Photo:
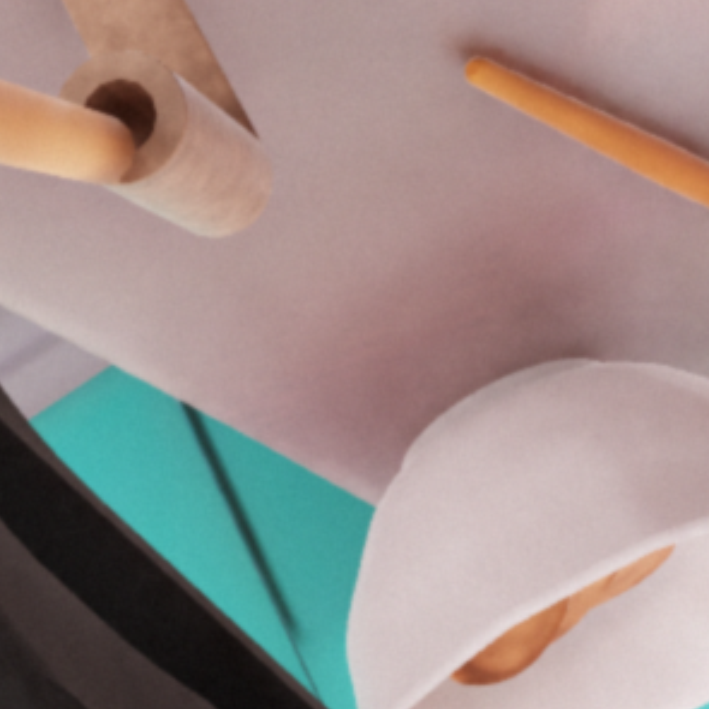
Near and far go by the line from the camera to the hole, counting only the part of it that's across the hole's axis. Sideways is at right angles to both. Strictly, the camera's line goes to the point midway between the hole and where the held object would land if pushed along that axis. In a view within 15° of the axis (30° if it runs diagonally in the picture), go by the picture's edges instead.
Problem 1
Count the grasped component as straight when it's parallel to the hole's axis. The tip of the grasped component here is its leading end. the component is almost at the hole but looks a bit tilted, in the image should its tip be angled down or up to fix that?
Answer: its tip should be angled down.
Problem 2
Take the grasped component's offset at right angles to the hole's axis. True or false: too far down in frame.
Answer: True
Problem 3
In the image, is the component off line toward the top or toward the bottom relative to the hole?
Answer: Toward the bottom
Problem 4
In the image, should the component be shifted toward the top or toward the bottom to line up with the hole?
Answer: Toward the top
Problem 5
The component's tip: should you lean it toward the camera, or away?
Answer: toward
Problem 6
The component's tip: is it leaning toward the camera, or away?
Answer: away
